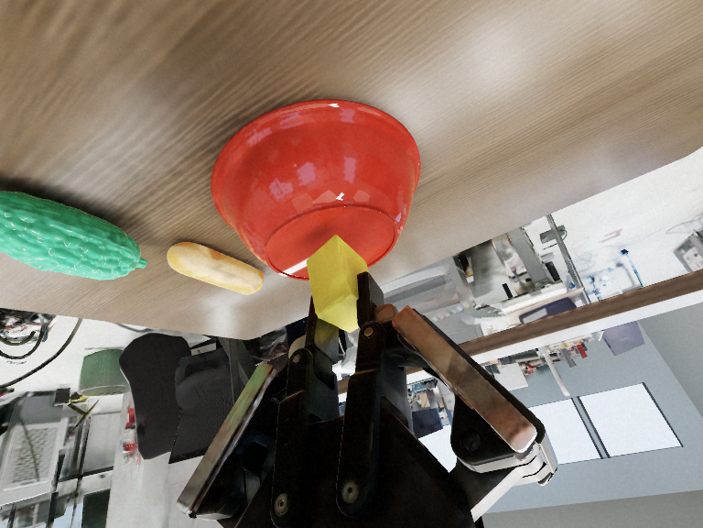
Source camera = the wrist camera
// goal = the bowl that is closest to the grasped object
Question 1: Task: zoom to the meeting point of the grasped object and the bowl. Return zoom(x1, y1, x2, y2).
zoom(220, 70, 550, 400)
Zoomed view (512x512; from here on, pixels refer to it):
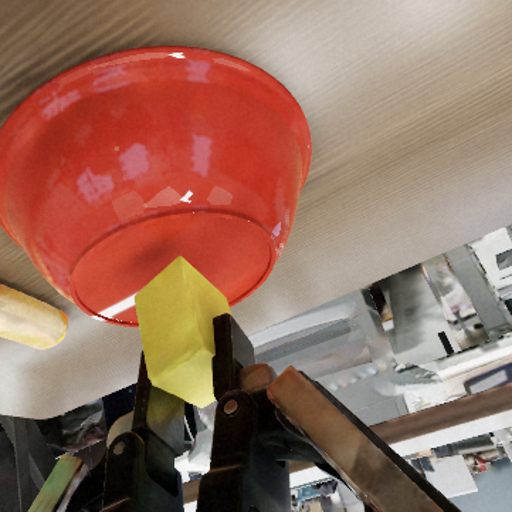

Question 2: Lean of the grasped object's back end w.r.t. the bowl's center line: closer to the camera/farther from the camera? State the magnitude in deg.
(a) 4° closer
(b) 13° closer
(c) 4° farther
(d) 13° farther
a

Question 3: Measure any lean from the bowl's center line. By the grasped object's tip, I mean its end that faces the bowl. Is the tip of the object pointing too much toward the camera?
No

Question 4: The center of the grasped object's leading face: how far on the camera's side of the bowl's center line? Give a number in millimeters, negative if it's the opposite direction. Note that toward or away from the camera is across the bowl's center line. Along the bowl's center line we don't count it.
21.1

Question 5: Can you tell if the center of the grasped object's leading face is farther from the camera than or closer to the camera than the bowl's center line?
closer

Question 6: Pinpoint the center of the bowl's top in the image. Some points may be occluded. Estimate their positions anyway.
(175, 277)

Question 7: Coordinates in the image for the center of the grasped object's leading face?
(182, 296)

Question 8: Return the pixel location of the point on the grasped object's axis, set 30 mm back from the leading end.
(197, 364)

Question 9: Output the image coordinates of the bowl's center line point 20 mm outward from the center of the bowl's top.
(183, 315)

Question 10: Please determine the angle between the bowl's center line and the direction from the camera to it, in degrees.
59°

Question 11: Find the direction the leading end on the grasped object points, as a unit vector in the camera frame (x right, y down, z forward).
[-0.22, -0.83, 0.51]

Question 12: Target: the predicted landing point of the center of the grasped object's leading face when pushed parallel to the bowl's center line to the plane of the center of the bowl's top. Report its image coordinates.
(172, 251)
